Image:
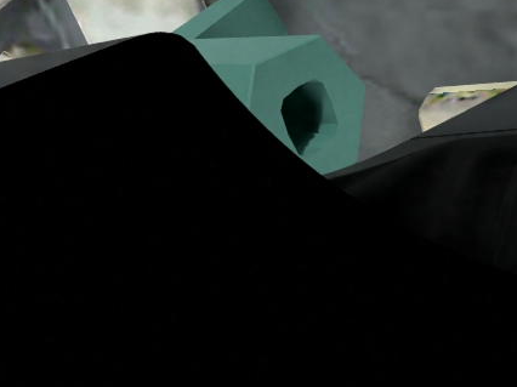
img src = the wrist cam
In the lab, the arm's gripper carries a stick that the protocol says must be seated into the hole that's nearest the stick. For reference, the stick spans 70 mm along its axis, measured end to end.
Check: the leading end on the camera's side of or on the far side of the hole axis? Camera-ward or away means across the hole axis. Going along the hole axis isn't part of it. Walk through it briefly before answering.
Leading end at (429, 121), hole at (311, 118)
Gap along the axis ≈ 21.3 mm
Pushed straight in, it lands at (342, 115)
Its miss has a component of 30.7 px away from the camera
Scale that way ≈ 3.99 px/mm
Offset = 30.7 / 3.99 = 7.7 mm
Final answer: Far side

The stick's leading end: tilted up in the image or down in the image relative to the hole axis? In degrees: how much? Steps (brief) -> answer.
Leading end at (429, 121)
10 mm back along its center line: (483, 119)
If it were straight, that would be at (478, 125)
The difference has a component of 6.9 px up in the image
At about 6.1 px/mm, that's 6.9 / 6.1 = 1.1 mm
Its rear end leans asin(1.1 / 10) = 6° that way, so its leading end points down in the image
Final answer: Down, 6°

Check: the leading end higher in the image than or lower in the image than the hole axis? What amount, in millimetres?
Higher, 1.1 mm

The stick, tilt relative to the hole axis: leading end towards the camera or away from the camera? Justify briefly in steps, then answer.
If it were straight, the stick would be seen about 53° from end-on
It's seen about 62° from end-on
Its rear end leans 62 - 53 = 9° away from the camera, so its leading end points towards the camera
Final answer: Towards

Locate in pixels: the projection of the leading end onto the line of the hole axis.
(400, 125)

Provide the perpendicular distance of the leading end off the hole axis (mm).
7.8 mm
